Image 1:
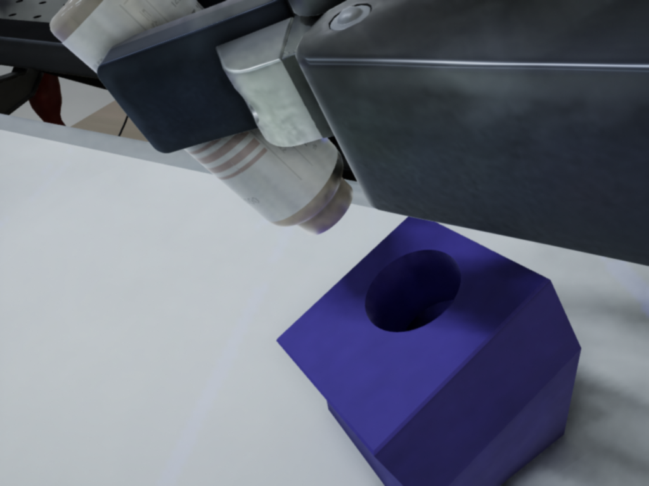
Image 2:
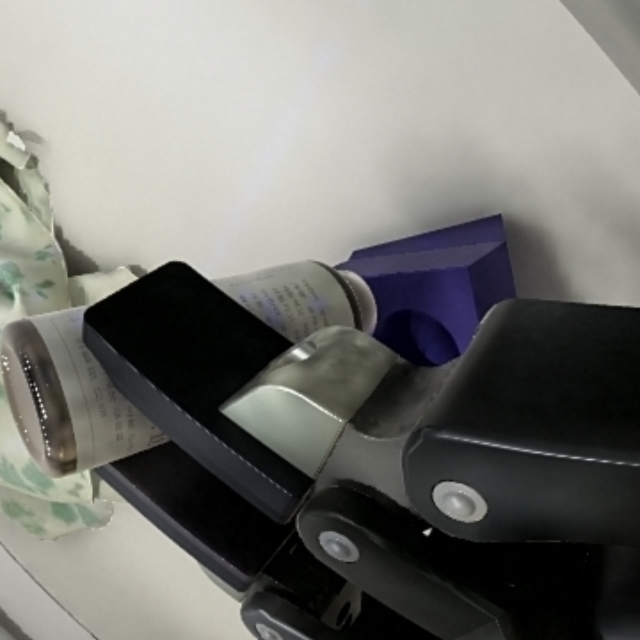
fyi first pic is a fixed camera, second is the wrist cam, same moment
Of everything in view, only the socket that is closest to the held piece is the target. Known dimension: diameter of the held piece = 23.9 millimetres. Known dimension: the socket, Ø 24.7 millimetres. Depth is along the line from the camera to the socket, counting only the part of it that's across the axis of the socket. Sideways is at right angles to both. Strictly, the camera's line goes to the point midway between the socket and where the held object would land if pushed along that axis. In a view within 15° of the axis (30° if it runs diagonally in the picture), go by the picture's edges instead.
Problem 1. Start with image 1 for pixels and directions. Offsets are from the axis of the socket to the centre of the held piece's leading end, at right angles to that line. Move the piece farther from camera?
No
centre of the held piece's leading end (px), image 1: [327, 209]
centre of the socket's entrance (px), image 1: [411, 289]
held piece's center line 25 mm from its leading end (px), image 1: [256, 141]
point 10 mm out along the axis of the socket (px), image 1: [393, 262]
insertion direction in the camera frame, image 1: [0.50, 0.66, 0.57]
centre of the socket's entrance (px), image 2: [414, 357]
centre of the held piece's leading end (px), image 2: [348, 307]
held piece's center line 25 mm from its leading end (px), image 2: [255, 336]
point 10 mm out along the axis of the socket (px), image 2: [395, 373]
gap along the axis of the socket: 20.1 mm
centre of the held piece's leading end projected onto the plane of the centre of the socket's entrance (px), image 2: [394, 281]
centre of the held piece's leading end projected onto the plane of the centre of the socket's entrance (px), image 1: [365, 261]
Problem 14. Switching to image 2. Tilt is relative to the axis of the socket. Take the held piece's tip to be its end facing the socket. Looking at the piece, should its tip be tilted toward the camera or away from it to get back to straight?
away
